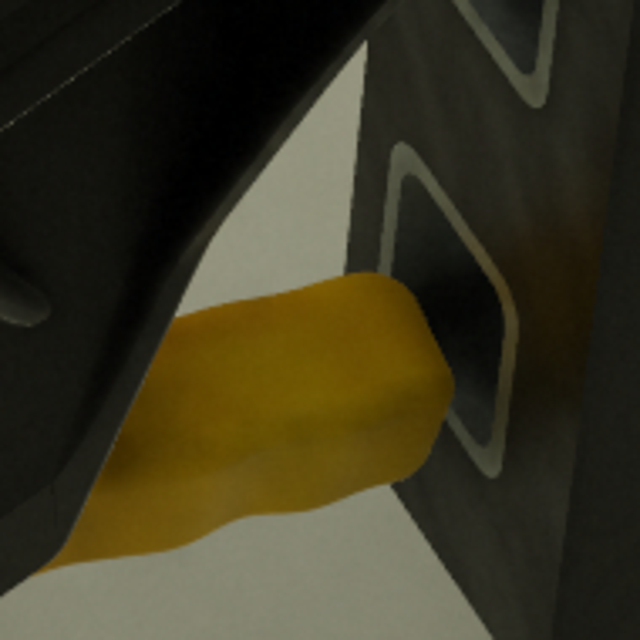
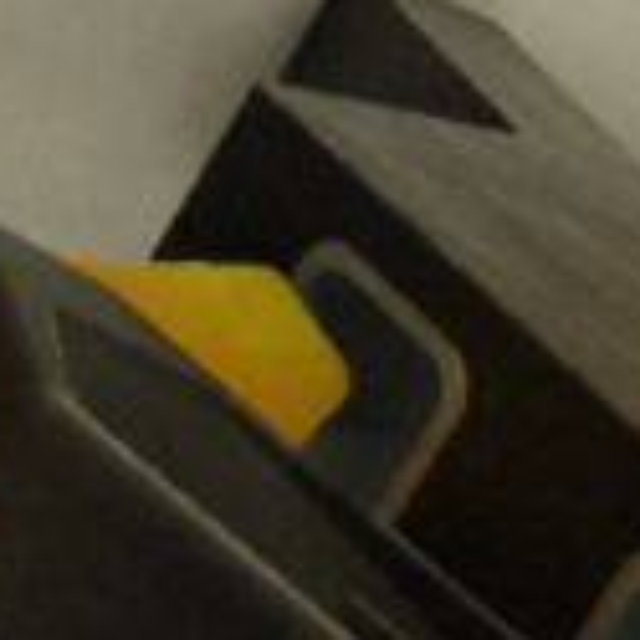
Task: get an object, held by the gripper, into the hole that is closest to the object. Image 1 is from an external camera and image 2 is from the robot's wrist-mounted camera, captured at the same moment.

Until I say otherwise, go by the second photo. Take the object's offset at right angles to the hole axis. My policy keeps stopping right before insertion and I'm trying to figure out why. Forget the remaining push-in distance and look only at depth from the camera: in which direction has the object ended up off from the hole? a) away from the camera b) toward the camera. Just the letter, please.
a
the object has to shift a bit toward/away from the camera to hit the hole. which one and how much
toward, 4 mm
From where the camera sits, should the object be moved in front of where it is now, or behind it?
in front
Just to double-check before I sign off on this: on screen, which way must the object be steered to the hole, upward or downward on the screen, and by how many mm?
Downward, 2 mm
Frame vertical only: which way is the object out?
Toward the top
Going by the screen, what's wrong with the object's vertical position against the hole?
It's high
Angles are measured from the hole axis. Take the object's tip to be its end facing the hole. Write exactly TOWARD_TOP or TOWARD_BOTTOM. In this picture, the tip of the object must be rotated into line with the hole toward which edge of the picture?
TOWARD_BOTTOM
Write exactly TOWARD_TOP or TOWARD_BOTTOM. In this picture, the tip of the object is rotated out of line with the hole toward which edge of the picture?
TOWARD_TOP
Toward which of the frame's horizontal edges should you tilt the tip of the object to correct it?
Toward the bottom edge
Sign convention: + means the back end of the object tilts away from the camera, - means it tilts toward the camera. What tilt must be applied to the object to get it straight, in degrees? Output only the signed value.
+4
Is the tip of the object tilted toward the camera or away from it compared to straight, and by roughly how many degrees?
Away from the camera, 4°
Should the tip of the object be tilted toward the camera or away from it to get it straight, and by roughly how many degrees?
Toward the camera, 4°
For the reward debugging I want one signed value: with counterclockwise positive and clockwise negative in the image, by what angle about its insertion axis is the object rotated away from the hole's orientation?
-11°
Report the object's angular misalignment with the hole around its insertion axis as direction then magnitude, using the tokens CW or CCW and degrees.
CW 11
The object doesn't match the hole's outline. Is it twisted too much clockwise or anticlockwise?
clockwise
